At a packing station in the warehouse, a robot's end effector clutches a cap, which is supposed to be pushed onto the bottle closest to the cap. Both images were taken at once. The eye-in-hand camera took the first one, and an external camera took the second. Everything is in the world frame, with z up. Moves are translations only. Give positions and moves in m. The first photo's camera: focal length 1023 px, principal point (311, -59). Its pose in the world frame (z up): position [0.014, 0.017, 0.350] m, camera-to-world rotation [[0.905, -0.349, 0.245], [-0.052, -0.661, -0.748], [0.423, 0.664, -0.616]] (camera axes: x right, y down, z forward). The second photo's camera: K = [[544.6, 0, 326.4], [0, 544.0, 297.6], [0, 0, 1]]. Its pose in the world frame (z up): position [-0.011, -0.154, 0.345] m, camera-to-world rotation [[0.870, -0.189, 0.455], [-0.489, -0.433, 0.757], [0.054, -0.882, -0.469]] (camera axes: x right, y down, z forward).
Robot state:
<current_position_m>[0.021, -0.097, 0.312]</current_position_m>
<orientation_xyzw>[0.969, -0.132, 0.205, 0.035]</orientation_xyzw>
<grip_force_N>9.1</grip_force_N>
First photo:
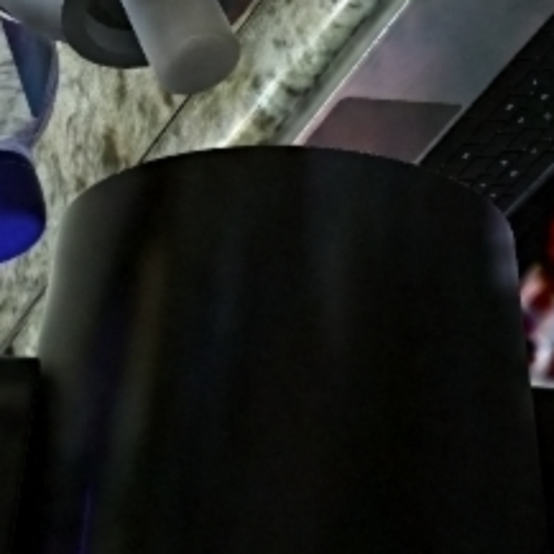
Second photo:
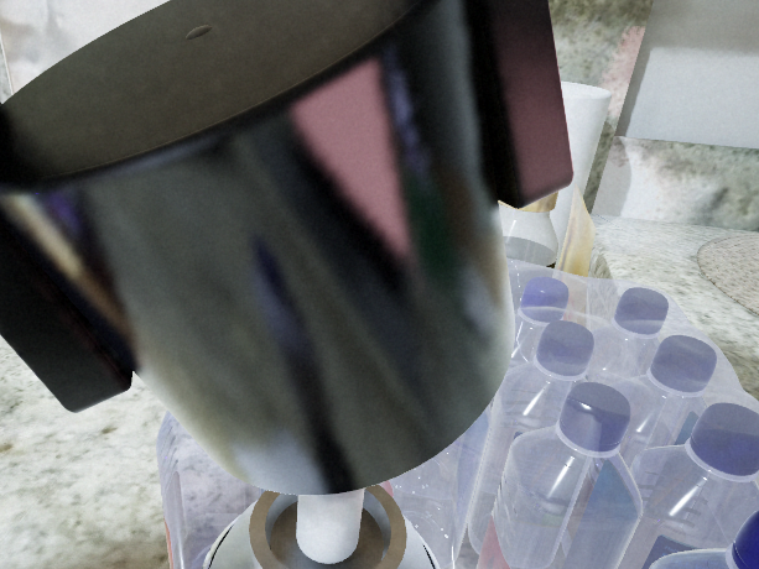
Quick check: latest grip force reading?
9.1 N

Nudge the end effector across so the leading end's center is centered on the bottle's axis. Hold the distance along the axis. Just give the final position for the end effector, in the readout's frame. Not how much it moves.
[0.021, -0.097, 0.312]
